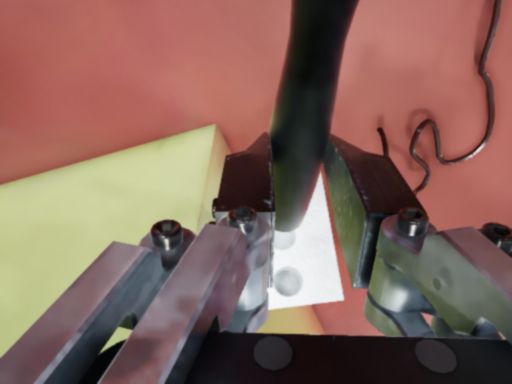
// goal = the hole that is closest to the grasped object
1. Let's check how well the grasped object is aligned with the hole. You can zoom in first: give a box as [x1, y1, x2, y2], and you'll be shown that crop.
[160, 90, 380, 310]
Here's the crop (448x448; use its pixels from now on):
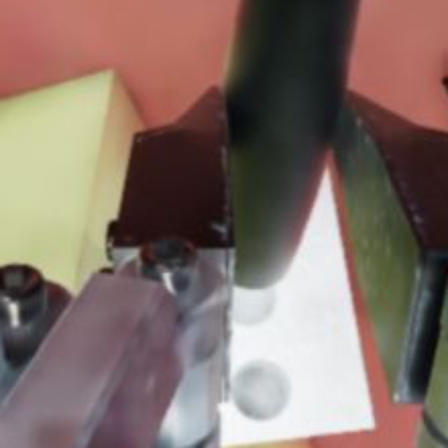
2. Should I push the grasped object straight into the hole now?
Not yet. Swing the grasped object's rear end 2° left and 8° down in the image, pivoting on its leading end. Move the grasped object 1 mm right and 8 mm up in the image. Then guide it straight in.
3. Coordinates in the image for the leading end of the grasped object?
(252, 251)
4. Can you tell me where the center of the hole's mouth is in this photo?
(247, 296)
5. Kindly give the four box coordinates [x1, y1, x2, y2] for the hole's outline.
[218, 267, 277, 326]
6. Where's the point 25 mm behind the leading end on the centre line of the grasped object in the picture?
(260, 207)
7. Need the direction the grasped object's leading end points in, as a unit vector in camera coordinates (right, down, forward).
[0.00, 0.41, 0.91]
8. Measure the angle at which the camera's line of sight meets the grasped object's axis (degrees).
22°
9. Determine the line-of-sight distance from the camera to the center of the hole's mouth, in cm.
29.0 cm
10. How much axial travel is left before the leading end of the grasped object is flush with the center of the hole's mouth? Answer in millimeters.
Can't tell exactly when looking along the axis: roughly 103 to 133 mm. A look from the side would help.
